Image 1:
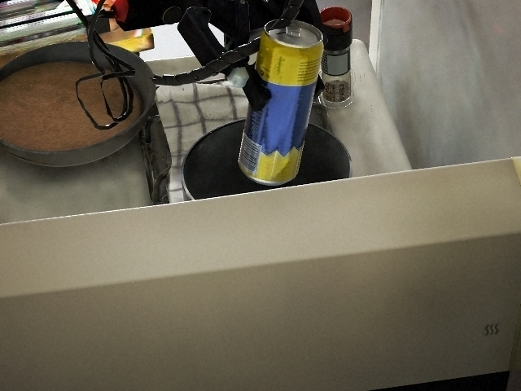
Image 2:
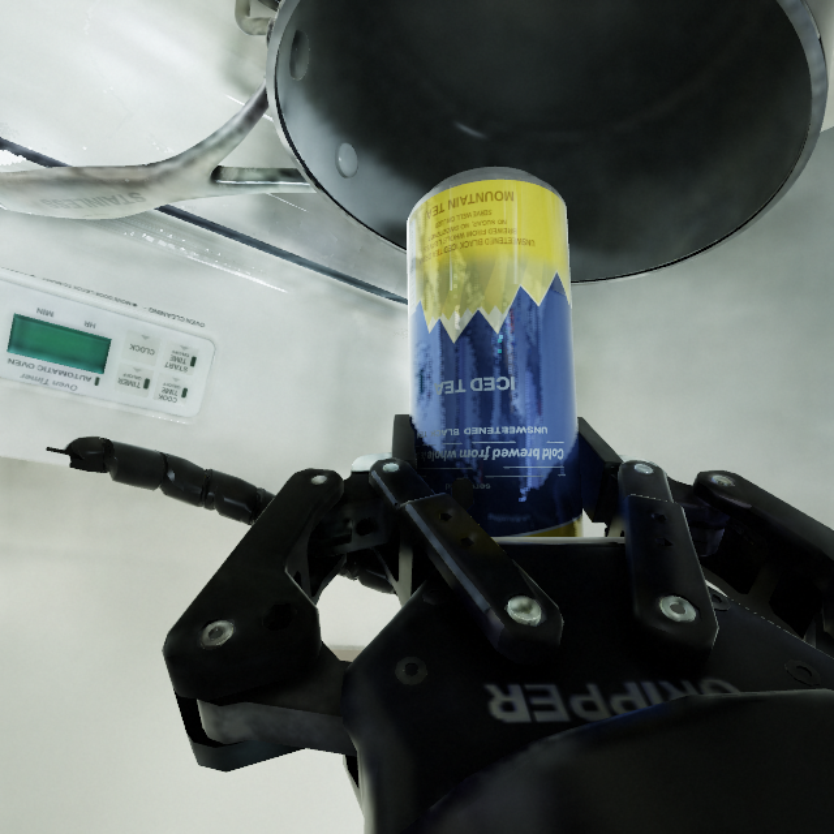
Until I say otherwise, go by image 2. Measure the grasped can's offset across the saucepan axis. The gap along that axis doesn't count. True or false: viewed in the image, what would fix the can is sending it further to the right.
True
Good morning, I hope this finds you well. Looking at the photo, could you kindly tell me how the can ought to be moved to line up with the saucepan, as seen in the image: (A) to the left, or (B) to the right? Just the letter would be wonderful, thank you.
B
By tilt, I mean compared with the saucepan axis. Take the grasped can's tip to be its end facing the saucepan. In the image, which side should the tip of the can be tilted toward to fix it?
Right
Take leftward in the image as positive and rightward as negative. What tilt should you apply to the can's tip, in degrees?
-13.4°
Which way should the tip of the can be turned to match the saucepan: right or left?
Right
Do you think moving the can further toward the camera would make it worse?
No
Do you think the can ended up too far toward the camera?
No
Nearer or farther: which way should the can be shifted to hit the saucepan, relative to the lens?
Nearer
